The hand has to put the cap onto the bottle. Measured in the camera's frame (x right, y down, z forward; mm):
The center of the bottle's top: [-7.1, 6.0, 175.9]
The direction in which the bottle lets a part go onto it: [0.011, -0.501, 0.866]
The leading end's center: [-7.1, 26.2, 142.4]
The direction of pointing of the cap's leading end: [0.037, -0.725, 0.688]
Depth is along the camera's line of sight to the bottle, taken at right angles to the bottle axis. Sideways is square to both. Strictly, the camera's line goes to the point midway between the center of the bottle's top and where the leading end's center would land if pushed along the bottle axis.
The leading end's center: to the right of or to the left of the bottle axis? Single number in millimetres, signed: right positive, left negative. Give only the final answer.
0.5
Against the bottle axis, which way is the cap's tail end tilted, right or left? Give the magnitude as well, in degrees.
0 degrees
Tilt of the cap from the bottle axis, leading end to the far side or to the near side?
near side
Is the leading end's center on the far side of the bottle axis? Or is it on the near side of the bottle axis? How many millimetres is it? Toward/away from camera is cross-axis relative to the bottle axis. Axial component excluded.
far side, 0.7 mm
